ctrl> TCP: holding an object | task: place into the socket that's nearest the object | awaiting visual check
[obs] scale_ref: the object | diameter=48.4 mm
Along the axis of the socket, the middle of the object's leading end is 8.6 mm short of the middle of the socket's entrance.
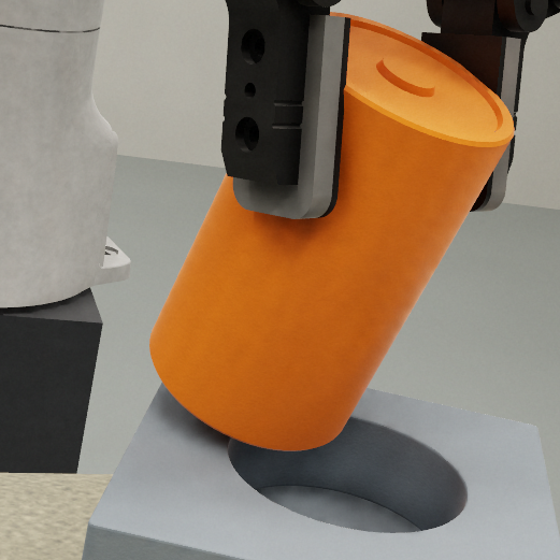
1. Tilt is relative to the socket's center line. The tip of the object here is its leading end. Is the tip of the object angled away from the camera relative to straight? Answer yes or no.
yes

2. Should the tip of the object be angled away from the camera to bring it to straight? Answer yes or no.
no

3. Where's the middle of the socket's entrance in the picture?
(348, 466)

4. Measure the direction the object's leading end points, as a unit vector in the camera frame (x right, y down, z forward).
[-0.42, 0.80, 0.43]

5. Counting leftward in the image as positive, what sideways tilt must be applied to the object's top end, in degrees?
14°

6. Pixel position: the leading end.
(249, 375)

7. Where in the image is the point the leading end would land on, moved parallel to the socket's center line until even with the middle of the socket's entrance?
(242, 410)

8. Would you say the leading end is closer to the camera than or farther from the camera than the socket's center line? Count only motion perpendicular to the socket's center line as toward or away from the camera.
farther

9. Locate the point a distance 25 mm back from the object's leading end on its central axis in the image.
(294, 290)

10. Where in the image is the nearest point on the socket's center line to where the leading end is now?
(356, 430)
